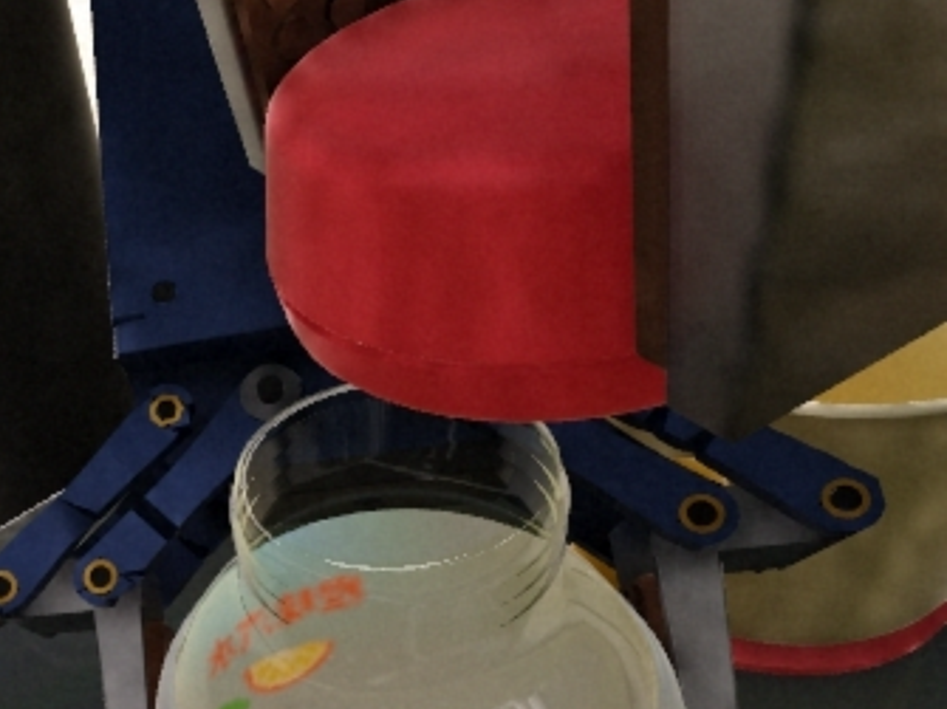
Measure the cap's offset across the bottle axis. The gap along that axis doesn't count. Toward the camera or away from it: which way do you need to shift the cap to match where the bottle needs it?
Away

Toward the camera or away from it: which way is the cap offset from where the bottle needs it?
Toward

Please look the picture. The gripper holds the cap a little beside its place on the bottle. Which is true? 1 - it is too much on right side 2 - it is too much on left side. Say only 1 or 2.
1
